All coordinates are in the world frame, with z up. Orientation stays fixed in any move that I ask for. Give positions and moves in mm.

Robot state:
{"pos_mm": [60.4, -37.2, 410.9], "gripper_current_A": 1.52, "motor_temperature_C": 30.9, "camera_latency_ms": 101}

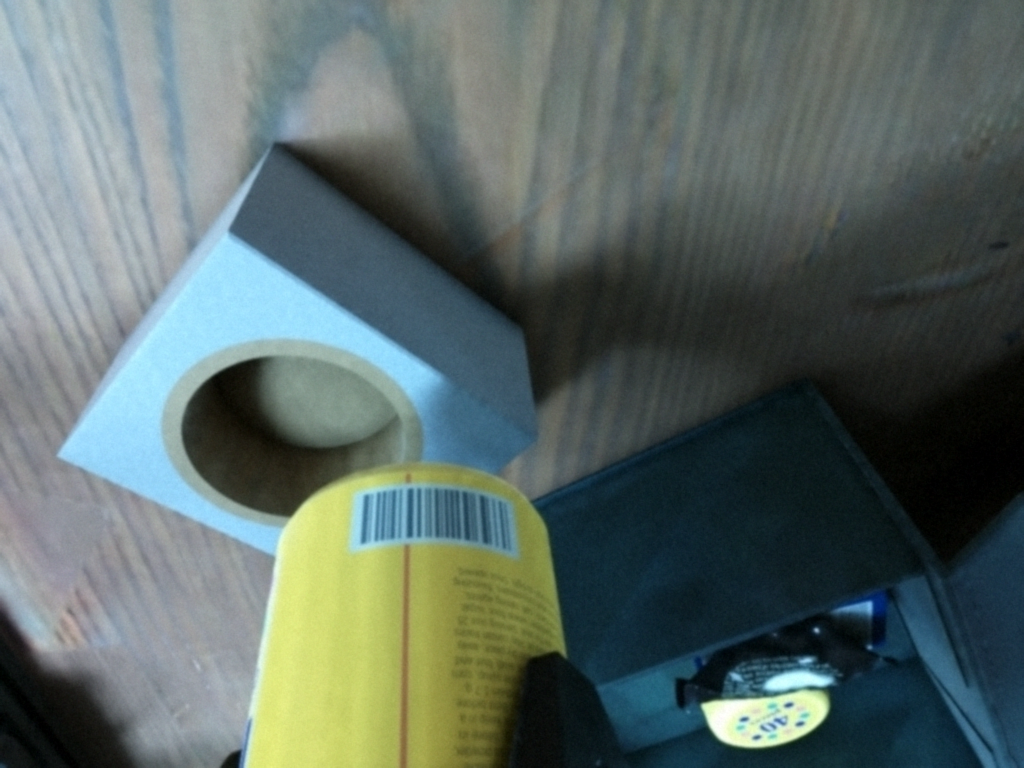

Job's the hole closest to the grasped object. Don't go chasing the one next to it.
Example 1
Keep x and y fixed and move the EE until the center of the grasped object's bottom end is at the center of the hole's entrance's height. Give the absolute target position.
[60.4, -37.2, 373.1]
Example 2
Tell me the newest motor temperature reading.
30.9 C
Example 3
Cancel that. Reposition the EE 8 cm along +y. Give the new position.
[60.4, 42.8, 410.9]
